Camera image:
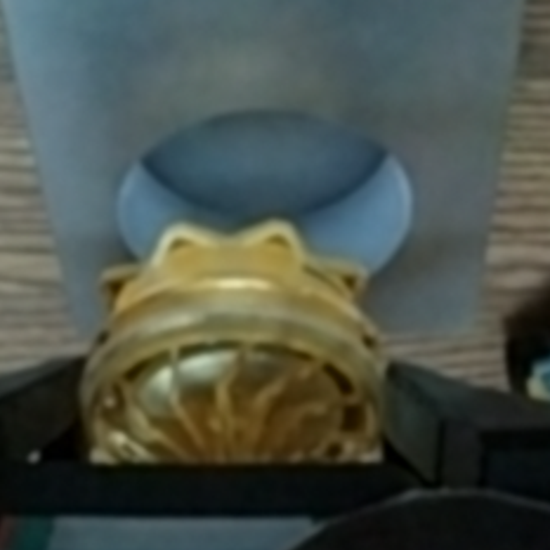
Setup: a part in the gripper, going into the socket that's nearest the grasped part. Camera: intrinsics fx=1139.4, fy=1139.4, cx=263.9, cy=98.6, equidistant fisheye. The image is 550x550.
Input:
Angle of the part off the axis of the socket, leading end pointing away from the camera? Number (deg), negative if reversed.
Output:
5

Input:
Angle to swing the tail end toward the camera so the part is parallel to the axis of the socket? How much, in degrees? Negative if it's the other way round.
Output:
-5

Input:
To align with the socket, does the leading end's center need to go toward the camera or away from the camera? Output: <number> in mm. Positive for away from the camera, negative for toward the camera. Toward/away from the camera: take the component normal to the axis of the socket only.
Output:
-9.7

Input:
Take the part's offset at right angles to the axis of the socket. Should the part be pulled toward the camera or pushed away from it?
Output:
pulled

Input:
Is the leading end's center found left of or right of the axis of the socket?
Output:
Left

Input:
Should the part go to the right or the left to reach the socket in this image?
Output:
The right
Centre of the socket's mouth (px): (265, 217)
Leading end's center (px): (235, 320)
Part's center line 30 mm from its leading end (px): (234, 458)
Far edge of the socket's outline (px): (264, 307)
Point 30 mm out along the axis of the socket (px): (268, 352)
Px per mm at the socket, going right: 5.5
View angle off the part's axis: 48°
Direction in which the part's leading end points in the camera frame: [-0.01, -0.60, 0.80]
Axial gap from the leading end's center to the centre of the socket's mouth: 16.0 mm
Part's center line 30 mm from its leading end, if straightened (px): (235, 466)
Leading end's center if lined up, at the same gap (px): (266, 286)
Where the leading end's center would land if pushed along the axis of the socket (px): (235, 251)
